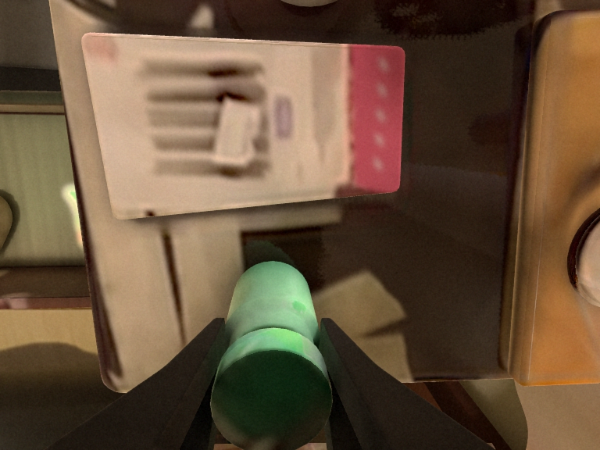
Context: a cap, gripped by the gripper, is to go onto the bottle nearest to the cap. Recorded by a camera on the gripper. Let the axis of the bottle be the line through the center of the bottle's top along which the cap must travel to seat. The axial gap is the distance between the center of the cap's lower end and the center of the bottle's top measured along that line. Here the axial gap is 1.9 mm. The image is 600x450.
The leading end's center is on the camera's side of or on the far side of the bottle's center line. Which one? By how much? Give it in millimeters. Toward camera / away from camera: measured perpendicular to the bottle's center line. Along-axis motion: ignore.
Far side, 2.1 mm
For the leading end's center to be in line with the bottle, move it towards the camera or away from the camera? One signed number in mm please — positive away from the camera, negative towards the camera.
-2.1
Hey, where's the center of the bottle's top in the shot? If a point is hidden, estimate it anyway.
x=271, y=365
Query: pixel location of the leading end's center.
x=272, y=376
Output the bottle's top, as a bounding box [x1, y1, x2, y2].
[225, 324, 316, 405]
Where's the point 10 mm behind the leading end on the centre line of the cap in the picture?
x=272, y=402
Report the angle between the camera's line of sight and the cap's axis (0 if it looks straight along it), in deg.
35°
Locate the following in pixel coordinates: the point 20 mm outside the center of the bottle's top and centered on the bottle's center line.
x=271, y=419
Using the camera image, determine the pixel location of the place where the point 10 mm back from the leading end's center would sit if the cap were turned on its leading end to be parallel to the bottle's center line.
x=272, y=402
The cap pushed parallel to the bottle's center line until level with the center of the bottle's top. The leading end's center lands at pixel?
x=272, y=372
